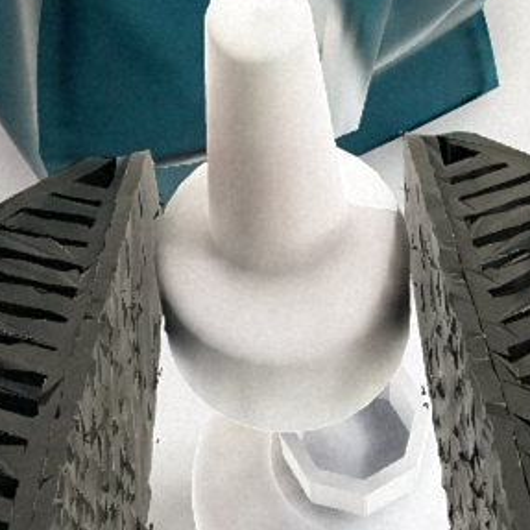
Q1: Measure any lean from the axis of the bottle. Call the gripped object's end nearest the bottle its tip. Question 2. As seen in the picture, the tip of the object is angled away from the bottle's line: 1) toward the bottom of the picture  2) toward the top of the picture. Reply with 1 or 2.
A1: 1
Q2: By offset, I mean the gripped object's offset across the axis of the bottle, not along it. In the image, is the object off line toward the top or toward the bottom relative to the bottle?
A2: Toward the top
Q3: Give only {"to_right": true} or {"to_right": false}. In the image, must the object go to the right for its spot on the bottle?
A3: {"to_right": true}
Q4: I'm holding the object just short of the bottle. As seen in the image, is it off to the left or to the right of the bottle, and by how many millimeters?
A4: To the left, 5.2 mm
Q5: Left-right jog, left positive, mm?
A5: -5.2 mm
